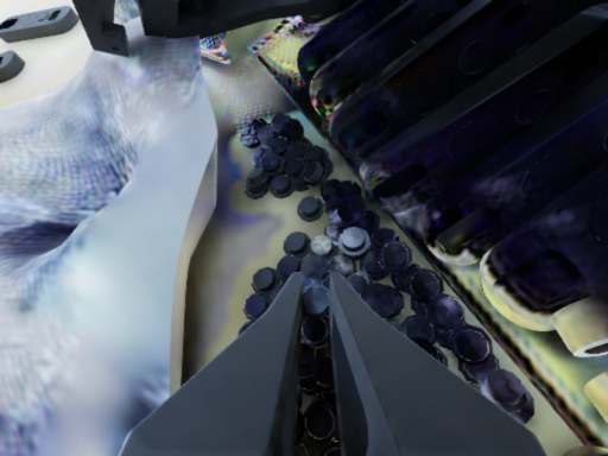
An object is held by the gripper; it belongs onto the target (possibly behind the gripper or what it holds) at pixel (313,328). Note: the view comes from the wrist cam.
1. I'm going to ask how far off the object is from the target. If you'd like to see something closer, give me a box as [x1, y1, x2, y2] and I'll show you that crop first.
[250, 240, 380, 370]
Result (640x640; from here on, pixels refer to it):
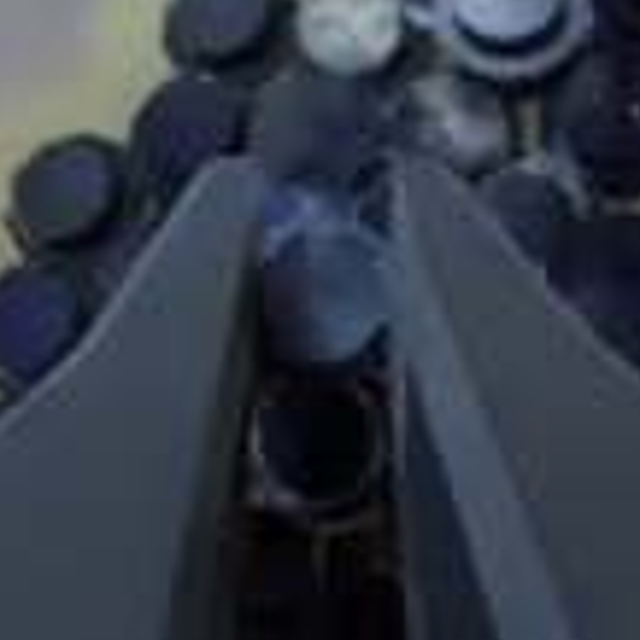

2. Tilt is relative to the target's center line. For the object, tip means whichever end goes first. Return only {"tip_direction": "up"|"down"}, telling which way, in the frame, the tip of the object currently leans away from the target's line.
{"tip_direction": "up"}

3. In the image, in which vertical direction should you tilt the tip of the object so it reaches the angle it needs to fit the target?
Down

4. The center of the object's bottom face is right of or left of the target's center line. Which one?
right

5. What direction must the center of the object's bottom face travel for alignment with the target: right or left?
left

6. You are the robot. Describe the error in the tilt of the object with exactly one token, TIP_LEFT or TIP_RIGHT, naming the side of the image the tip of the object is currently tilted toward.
TIP_LEFT

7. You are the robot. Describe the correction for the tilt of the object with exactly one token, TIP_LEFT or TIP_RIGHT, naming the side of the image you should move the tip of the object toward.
TIP_RIGHT

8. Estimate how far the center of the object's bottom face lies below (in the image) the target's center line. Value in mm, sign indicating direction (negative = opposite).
-8.8

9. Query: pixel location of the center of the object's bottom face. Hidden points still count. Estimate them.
[320, 301]

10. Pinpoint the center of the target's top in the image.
[312, 434]

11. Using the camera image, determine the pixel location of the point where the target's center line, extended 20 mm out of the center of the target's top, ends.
[250, 382]

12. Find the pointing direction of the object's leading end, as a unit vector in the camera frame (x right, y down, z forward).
[0.00, 0.28, 0.96]

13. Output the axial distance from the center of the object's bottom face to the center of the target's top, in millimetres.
5.9 mm

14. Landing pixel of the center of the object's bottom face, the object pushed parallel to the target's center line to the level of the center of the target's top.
[335, 319]

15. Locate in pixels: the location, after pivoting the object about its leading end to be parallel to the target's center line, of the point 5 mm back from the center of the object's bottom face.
[306, 284]
